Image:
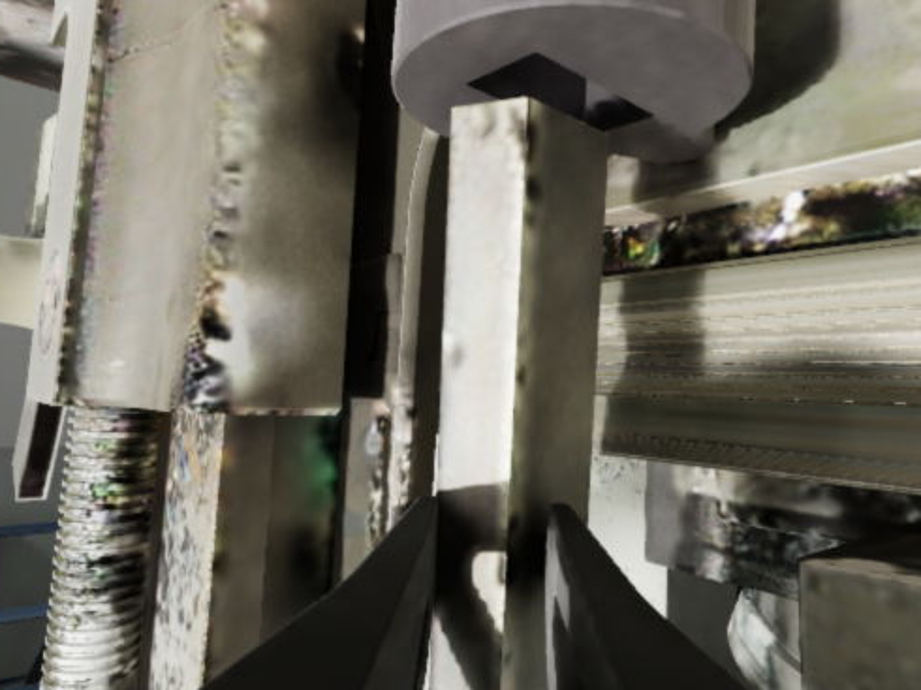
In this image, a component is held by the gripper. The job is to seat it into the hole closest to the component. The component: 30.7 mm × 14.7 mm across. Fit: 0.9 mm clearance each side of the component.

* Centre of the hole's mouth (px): (563, 100)
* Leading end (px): (535, 121)
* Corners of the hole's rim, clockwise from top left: (464, 84), (536, 51), (655, 116), (584, 137)
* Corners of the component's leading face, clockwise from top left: (449, 106), (528, 94), (610, 134), (541, 141)
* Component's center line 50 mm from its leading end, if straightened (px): (521, 409)
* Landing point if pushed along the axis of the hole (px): (537, 94)
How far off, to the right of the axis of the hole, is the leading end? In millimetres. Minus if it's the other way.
-5
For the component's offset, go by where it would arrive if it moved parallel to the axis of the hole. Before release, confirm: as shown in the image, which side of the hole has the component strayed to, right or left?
Left
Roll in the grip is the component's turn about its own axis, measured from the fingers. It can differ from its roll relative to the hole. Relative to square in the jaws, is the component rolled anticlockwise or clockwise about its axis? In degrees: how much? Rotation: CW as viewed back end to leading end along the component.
Anticlockwise, 33 degrees
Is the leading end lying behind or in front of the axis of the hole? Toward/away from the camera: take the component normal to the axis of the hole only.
In front
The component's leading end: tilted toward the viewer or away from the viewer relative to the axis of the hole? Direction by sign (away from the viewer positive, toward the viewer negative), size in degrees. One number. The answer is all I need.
-9
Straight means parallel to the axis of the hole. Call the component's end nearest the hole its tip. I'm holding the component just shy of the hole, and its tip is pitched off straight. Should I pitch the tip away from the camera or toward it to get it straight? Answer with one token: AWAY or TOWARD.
AWAY
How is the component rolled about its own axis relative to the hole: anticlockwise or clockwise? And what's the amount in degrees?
Clockwise, 14 degrees
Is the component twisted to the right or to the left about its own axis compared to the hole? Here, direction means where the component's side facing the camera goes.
Right
